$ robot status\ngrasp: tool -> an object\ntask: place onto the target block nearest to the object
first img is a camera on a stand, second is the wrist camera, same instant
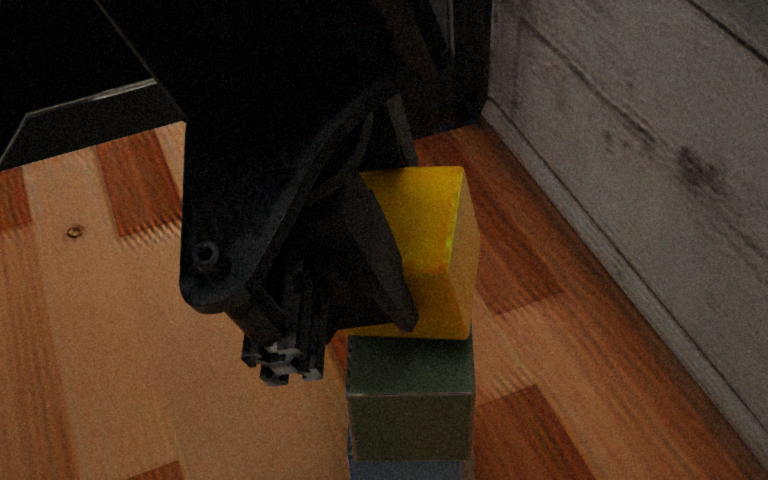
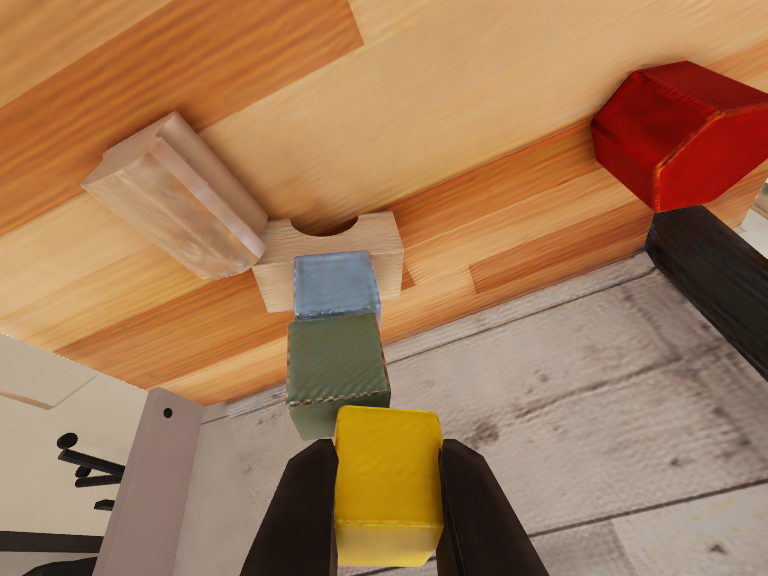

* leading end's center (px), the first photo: (414, 288)
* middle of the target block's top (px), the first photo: (410, 341)
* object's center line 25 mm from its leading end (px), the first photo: (391, 226)
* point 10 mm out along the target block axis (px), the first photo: (409, 314)
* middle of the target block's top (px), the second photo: (342, 419)
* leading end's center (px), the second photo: (380, 434)
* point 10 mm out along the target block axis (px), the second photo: (345, 452)
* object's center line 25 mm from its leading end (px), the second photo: (383, 528)
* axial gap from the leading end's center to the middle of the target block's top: 6 mm
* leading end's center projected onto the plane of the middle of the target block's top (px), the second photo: (378, 415)
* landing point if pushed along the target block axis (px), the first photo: (415, 303)

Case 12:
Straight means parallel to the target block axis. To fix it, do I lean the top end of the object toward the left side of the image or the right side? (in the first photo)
Right side

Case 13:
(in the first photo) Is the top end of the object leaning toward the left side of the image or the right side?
Left side

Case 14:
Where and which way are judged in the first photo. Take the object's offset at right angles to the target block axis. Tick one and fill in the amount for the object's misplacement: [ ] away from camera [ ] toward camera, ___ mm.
Away from camera, 11 mm

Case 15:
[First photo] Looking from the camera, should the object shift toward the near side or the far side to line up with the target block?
Near side

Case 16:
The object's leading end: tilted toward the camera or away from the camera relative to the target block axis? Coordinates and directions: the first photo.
away

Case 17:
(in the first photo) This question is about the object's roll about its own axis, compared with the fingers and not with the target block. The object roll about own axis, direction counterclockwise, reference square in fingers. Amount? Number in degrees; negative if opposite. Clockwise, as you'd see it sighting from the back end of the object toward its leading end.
-8.4

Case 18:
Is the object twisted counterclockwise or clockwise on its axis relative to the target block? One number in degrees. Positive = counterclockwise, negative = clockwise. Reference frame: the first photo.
-9.7

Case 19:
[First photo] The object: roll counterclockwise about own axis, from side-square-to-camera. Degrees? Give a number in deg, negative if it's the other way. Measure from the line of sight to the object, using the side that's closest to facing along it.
-25.6

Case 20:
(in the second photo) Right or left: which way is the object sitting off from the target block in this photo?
right
